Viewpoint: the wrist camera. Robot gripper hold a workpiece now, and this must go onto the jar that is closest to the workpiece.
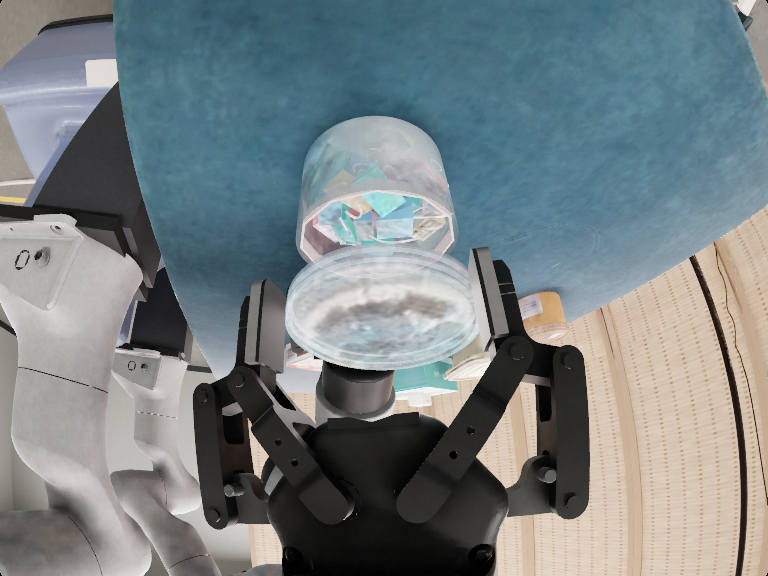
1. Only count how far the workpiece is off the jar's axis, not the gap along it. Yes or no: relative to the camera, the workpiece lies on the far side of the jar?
No
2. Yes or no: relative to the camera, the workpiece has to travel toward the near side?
No
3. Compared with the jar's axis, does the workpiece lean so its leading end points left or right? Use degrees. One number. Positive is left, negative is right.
-2.3
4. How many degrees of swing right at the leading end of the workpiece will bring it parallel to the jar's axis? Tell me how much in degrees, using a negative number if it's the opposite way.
-2.3
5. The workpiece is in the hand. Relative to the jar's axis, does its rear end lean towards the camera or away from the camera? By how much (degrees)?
Towards, 11.7°
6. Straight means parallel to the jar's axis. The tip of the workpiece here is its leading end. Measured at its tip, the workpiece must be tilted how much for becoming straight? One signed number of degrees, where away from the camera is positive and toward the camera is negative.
-11.7°
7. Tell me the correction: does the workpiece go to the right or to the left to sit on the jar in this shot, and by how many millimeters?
To the left, 1 millimeter
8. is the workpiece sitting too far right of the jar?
yes
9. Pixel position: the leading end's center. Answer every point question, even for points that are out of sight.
(384, 310)
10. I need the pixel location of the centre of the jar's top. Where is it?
(377, 243)
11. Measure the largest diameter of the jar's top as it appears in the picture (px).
154 px
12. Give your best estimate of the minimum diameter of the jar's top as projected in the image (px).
87 px
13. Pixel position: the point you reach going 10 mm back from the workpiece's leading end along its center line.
(384, 327)
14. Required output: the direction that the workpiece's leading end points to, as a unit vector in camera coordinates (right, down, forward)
[-0.02, -0.80, 0.60]
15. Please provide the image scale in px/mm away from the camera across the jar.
0.9
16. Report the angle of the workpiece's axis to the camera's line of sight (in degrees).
56.8°
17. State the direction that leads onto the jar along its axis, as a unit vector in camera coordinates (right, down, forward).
[-0.06, -0.90, 0.43]
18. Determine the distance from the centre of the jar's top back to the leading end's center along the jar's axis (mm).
45 mm
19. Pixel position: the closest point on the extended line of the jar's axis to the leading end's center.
(382, 314)
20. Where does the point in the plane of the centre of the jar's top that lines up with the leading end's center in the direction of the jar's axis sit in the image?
(379, 239)
